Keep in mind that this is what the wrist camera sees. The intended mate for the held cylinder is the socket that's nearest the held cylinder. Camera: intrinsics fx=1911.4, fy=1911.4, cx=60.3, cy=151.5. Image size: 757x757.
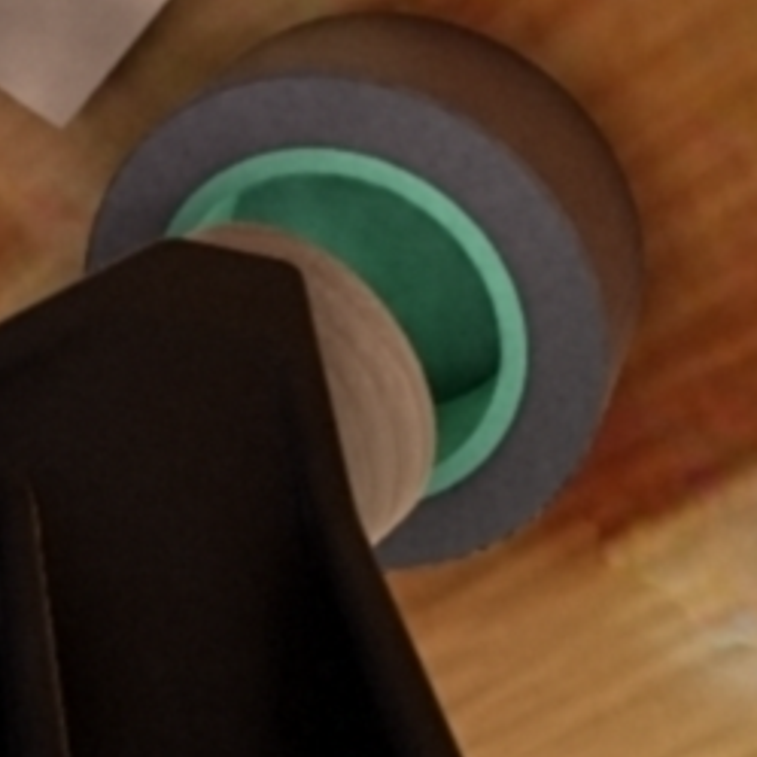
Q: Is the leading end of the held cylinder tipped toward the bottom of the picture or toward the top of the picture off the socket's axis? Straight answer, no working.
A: Up
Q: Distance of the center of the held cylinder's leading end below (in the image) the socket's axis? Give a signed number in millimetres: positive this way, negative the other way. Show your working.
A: Leading end at [283, 380], socket at [330, 332]
Gap along the axis ≈ 17.8 mm
Pushed straight in, it lands at [341, 302]
Its miss has a component of 32.3 px toward the top of the picture
Scale that way ≈ 9.51 px/mm
Offset = 32.3 / 9.51 = 3.4 mm
So: -3.4
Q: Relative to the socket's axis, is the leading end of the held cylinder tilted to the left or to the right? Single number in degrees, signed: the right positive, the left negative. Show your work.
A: Leading end at [283, 380]
10 mm back along its center line: [215, 435]
If it were straight, that would be at [246, 431]
The difference has a component of 33.5 px to the left
At about 11.63 px/mm, that's 33.5 / 11.63 = 2.9 mm
Its back end leans asin(2.9 / 10) = 17° that way, so its leading end points to the right
So: 17
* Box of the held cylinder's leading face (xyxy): [146, 221, 436, 535]
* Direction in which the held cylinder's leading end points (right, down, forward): [0.65, -0.38, 0.66]
